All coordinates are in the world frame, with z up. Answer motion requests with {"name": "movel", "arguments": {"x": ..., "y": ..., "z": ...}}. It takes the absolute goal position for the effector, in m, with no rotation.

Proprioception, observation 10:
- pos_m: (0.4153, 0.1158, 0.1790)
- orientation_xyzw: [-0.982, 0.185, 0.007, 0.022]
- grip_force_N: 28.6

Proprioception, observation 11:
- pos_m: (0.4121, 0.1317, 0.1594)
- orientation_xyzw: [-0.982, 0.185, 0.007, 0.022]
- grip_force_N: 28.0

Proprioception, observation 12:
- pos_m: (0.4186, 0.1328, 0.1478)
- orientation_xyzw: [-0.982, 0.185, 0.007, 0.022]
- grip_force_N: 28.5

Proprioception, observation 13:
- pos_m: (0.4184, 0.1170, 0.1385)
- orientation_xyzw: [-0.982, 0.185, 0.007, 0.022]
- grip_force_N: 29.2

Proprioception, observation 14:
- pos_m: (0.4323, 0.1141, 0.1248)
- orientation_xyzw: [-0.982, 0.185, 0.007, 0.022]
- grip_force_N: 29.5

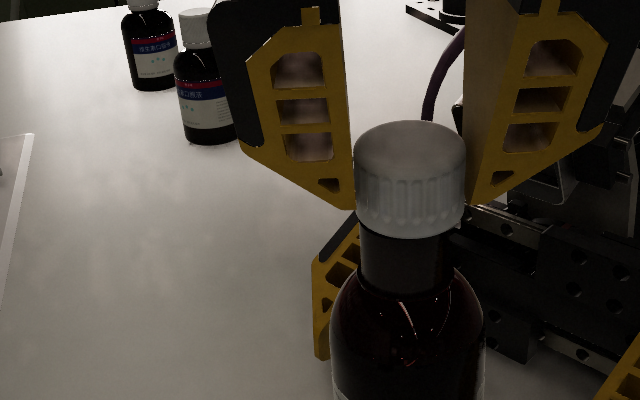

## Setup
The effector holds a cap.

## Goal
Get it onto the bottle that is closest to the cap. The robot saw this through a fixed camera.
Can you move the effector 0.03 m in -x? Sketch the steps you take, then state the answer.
Now at (0.4323, 0.1141, 0.1248)
Move by (-0.0300, 0.0000, 0.0000)
x: 0.4323 - 0.0300 = 0.4023
y: 0.1141 + 0.0000 = 0.1141
z: 0.1248 + 0.0000 = 0.1248
Final answer: {"name": "movel", "arguments": {"x": 0.4023, "y": 0.1141, "z": 0.1248}}

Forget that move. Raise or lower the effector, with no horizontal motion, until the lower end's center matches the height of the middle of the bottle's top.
{"name": "movel", "arguments": {"x": 0.4323, "y": 0.1141, "z": 0.1200}}

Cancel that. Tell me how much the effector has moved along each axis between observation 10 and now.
(0.0170, -0.0017, -0.0542)
